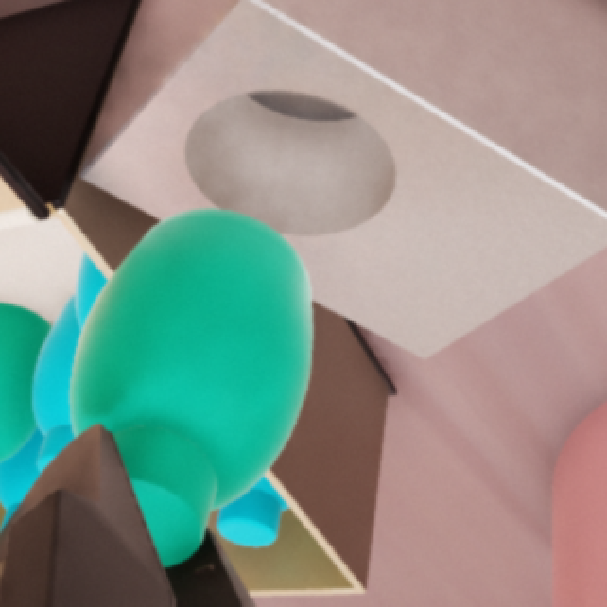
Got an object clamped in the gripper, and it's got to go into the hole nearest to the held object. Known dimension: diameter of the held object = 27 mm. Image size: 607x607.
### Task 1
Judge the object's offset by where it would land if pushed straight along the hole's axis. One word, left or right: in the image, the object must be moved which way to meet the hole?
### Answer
right

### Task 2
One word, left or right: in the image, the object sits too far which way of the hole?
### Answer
left

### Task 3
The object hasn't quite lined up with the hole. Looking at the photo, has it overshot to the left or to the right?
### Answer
It has overshot to the left.

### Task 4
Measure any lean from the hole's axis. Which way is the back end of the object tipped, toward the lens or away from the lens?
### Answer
Toward the lens

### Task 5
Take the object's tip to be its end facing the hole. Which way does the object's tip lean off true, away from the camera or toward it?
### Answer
Away

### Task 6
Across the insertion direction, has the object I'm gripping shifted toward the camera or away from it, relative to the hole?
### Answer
It has shifted toward the camera.

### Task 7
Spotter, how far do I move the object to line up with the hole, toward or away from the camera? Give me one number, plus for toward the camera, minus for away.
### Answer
-2.7 mm

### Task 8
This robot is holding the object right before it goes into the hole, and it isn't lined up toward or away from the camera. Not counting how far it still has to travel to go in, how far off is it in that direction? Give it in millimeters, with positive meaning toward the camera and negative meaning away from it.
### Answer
+2.7 mm

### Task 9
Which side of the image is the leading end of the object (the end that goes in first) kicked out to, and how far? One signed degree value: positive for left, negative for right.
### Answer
-3°

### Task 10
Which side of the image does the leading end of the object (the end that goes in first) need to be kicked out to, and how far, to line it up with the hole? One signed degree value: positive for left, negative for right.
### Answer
3°
